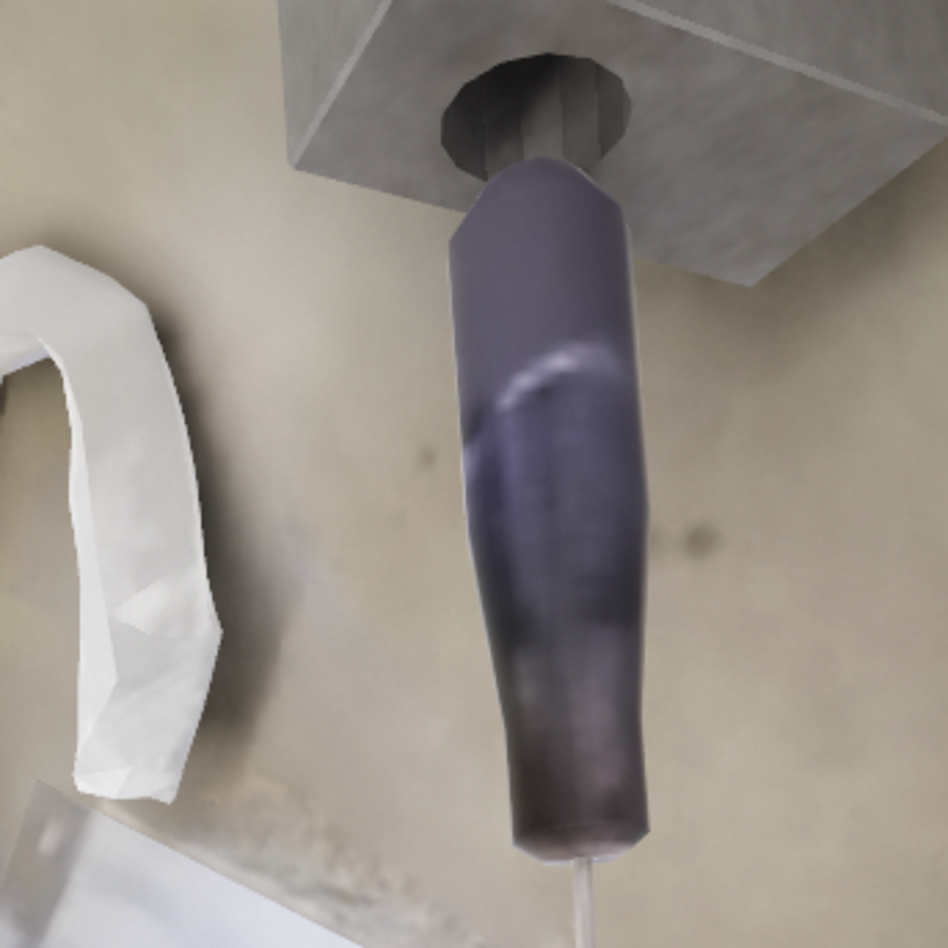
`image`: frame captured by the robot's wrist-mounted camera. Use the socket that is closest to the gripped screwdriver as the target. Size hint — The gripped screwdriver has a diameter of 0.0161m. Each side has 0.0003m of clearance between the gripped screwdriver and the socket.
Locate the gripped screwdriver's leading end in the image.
[534, 197]
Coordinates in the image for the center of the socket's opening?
[535, 124]
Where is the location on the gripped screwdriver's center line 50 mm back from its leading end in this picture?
[573, 771]
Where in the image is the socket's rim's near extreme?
[531, 54]
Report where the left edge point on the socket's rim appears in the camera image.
[439, 138]
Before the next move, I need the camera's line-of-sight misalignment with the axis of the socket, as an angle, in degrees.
56.9°
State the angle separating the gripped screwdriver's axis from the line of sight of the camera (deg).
55.6°
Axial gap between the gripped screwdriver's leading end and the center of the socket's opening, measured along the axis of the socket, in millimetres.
6.2 mm
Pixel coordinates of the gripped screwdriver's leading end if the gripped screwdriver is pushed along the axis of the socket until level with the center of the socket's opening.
[530, 123]
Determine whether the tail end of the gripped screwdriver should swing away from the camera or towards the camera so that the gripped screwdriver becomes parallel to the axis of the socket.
away
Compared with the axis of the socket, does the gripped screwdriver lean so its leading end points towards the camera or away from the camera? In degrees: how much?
away, 3.5°
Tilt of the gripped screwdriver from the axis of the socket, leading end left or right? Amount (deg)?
left, 0.8°
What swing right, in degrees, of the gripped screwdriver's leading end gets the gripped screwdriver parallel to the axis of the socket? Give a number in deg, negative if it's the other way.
0.8
